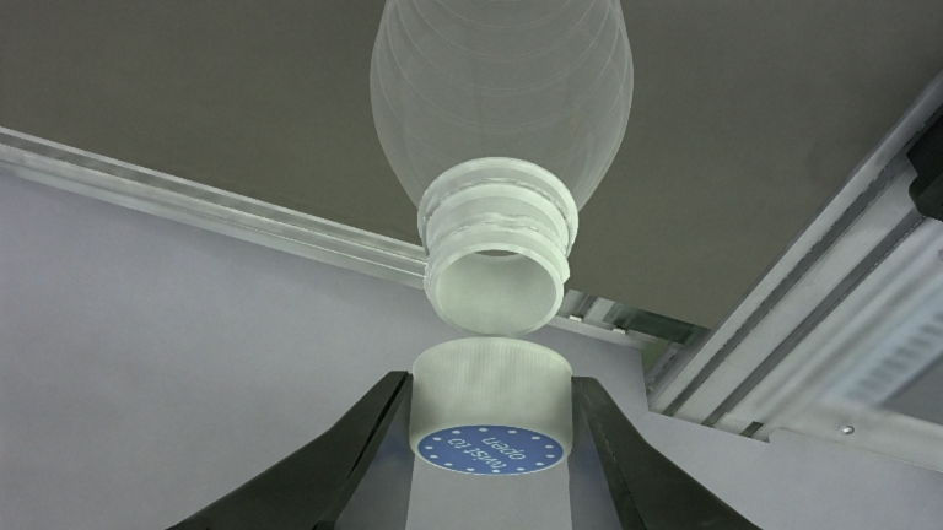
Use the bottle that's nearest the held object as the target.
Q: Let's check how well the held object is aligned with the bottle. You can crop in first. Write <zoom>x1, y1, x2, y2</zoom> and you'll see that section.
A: <zoom>320, 170, 610, 460</zoom>
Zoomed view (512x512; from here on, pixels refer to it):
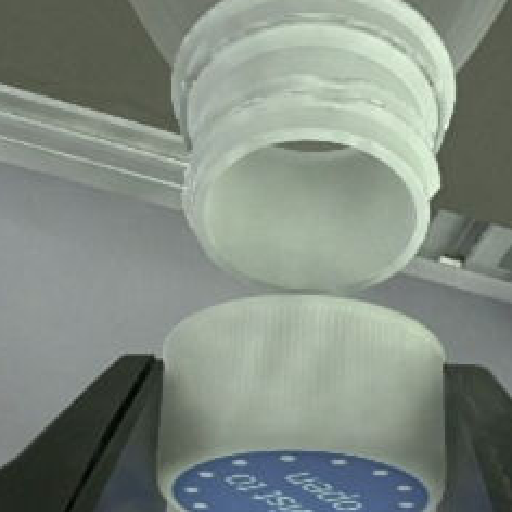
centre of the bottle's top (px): [309, 219]
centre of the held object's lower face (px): [303, 358]
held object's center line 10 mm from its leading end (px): [301, 446]
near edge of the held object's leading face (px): [305, 293]
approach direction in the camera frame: [0.04, -0.69, 0.72]
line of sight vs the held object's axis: 65°
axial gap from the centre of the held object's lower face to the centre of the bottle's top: 6 mm
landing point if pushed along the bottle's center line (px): [304, 314]
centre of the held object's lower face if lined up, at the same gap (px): [308, 264]

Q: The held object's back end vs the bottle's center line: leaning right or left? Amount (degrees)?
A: 0°

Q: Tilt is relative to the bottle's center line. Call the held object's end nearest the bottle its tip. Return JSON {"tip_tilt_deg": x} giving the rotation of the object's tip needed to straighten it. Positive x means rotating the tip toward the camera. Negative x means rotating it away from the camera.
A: {"tip_tilt_deg": -14}

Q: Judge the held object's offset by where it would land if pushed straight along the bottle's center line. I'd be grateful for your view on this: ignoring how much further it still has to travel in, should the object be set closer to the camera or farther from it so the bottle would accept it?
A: closer
